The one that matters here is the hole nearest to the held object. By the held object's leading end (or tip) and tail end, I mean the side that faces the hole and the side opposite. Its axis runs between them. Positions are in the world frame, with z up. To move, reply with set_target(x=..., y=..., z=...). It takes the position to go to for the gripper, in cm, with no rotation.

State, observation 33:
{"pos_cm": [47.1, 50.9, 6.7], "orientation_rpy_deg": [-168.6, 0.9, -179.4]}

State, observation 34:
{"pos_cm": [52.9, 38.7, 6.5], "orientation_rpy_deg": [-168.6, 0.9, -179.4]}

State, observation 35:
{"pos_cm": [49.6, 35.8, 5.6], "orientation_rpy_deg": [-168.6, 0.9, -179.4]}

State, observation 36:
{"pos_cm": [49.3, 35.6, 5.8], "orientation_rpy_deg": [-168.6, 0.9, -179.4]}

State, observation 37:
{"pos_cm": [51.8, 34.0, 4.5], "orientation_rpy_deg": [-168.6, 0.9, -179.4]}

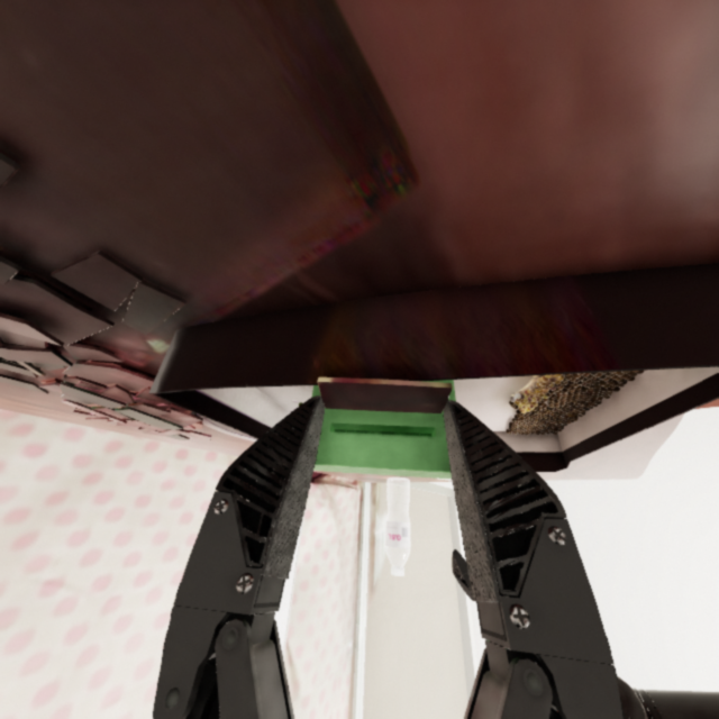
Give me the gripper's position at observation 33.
[47.1, 50.9, 6.7]
